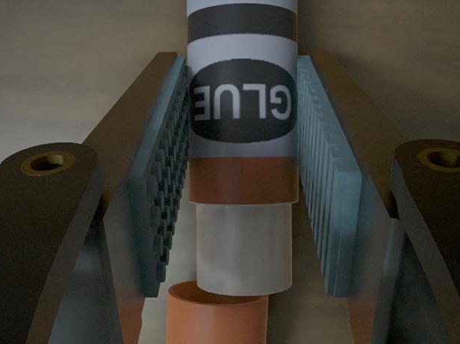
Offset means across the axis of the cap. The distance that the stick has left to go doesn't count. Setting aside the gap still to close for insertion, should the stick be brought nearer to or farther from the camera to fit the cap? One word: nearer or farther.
farther
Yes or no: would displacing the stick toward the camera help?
No
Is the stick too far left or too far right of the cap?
right
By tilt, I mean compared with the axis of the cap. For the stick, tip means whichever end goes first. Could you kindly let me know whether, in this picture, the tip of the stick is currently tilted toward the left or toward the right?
The tip is tilted toward the right.
